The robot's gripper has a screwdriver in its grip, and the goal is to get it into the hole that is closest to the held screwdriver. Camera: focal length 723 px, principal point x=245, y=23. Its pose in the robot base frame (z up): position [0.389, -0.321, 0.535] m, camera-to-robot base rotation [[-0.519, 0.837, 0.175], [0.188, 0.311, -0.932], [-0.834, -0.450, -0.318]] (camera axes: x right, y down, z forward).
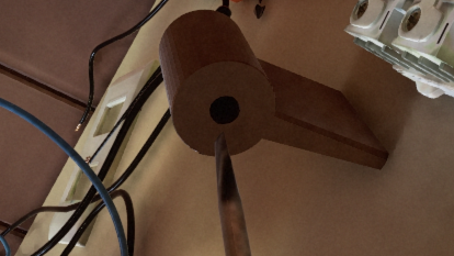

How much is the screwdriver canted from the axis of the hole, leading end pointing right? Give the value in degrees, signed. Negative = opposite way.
+7
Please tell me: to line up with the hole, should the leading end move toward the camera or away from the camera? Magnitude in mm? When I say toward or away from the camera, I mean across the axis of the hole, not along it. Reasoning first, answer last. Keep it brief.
Leading end at x=218, y=137, hole at x=224, y=110
Gap along the axis ≈ 24.1 mm
Pushed straight in, it lands at x=204, y=93
Its miss has a component of 22.9 px toward the camera
Scale that way ≈ 3.59 px/mm
Offset = 22.9 / 3.59 = 6.4 mm
So: 6.4 mm away
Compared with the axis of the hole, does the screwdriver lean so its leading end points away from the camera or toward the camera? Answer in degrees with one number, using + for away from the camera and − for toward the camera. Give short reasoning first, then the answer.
If it were straight, the screwdriver would be seen about 29° from end-on
It's seen about 45° from end-on
Its back end leans 45 - 29 = 16° away from the camera, so its leading end points toward the camera
So: -16
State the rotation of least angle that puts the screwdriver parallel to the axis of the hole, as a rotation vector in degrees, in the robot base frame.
[7, 0, 15]
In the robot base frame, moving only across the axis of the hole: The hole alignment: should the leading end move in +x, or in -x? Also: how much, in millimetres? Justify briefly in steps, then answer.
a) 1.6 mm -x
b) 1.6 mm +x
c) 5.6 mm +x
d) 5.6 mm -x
Move right ≈ 3.5 mm, along [-0.75, 0.00, -0.66]
Move away from the camera ≈ 6.4 mm, along [0.66, 0.00, -0.75]
x: 3.5 × -0.75 + 6.4 × 0.66 = 1.6 mm
So: b
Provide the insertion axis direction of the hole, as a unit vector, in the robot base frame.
[0.00, -1.00, 0.00]
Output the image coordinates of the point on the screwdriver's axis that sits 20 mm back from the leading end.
x=230, y=209
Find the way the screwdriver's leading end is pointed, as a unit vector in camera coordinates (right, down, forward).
[-0.15, -0.57, 0.81]
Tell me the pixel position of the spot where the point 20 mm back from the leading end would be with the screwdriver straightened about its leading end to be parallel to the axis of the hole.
x=234, y=185
